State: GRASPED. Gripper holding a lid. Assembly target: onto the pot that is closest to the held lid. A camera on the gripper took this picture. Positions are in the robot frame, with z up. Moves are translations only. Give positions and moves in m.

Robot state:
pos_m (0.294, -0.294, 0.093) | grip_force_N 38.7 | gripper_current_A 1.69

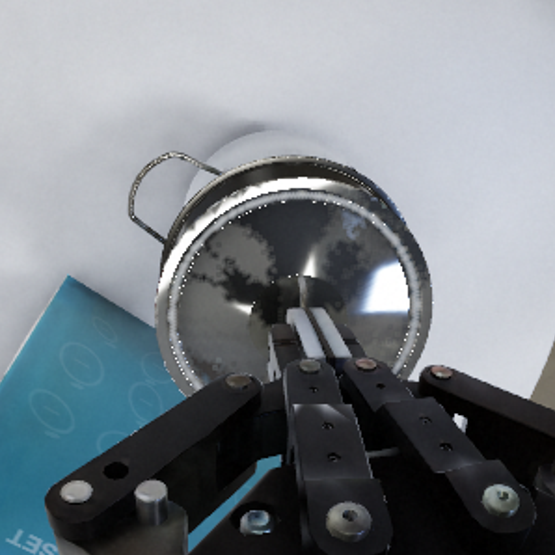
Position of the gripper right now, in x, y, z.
(0.294, -0.294, 0.093)
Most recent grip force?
38.7 N
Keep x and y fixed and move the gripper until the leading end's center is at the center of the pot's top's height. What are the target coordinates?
(0.294, -0.294, 0.080)
